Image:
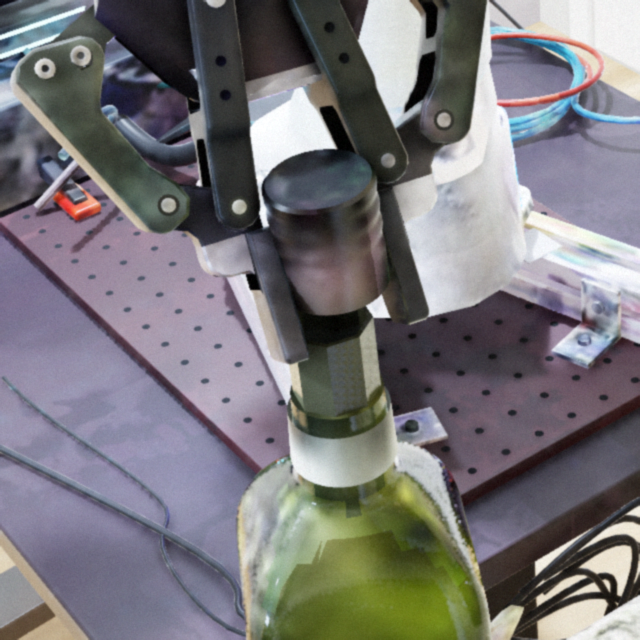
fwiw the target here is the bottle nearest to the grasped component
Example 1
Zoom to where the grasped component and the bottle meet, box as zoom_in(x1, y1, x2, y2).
zoom_in(240, 160, 490, 410)
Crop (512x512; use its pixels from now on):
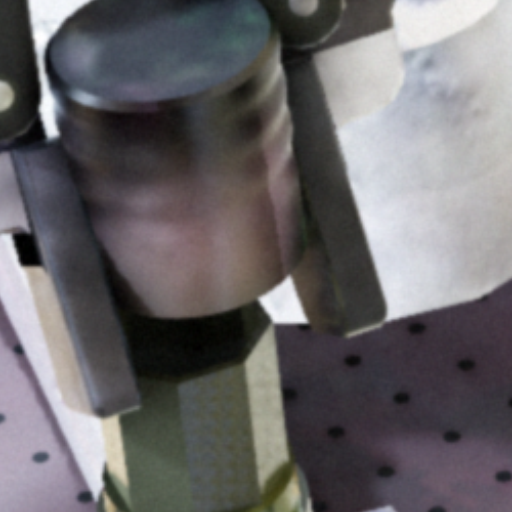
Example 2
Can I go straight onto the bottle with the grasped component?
Not yet. Move the grasped component 3.3 mm left. Then push it straight on.
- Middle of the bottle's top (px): (179, 326)
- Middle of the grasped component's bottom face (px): (193, 248)
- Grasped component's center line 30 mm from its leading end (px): (163, 65)
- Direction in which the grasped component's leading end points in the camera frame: [0.14, 0.78, 0.61]
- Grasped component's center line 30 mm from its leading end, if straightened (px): (170, 63)
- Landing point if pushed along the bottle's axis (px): (204, 329)
